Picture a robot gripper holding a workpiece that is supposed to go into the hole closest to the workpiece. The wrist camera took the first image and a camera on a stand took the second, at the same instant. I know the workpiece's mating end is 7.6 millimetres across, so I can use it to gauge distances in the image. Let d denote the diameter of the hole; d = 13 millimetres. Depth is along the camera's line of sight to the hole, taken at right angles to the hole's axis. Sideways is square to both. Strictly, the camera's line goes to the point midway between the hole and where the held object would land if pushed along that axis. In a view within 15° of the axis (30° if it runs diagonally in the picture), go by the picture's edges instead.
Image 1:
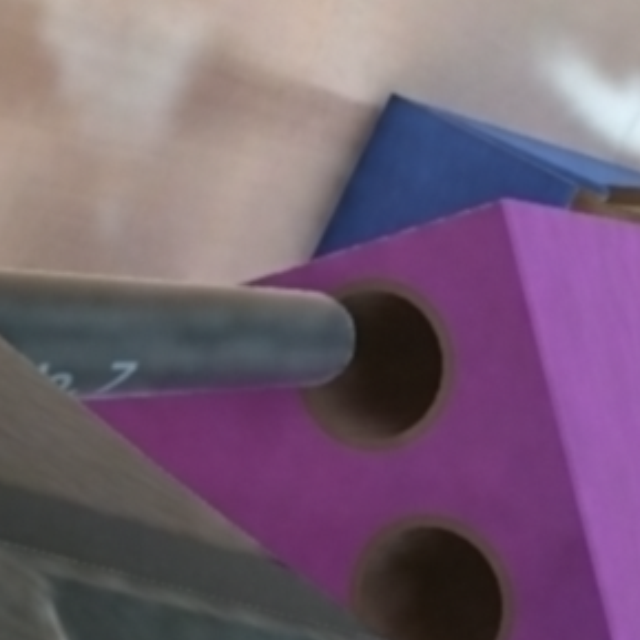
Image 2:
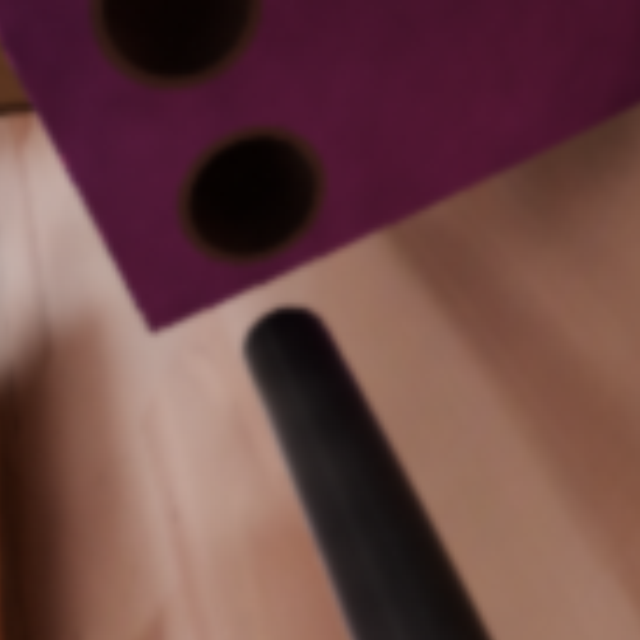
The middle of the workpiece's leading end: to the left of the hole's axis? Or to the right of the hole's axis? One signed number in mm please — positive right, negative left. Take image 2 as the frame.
-4
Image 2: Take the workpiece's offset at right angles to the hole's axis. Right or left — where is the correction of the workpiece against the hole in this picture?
Right
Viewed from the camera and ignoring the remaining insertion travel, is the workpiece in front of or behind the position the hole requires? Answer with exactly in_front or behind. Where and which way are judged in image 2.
behind
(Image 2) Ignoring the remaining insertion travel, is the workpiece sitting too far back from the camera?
Yes.
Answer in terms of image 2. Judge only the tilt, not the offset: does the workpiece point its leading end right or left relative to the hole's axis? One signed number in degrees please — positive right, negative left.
2
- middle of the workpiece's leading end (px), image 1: [321, 339]
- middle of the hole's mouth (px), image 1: [372, 364]
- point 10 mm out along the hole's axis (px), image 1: [322, 366]
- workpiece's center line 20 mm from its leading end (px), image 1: [200, 337]
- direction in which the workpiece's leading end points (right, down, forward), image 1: [0.51, -0.01, 0.86]
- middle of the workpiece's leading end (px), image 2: [278, 329]
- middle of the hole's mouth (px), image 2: [253, 198]
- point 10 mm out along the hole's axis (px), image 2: [287, 251]
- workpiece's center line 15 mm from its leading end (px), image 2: [339, 459]
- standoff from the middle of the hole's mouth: 17 mm
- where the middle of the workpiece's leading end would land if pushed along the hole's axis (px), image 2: [221, 224]
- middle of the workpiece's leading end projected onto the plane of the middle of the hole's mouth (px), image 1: [409, 339]
